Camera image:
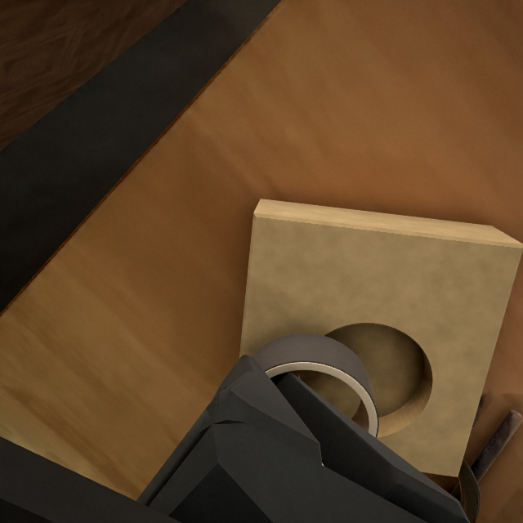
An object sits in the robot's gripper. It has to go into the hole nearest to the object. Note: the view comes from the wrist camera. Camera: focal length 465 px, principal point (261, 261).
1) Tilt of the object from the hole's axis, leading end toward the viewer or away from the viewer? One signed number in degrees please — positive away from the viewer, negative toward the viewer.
-1
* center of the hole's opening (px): (364, 383)
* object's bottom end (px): (305, 390)
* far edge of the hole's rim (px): (370, 438)
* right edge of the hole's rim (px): (432, 377)
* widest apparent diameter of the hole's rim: 134 px
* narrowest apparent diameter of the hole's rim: 115 px
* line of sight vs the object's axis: 34°
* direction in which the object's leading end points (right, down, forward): [0.09, -0.32, 0.94]
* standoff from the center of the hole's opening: 1.8 mm
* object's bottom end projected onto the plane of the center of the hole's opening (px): (305, 388)
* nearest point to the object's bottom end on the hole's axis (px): (365, 386)
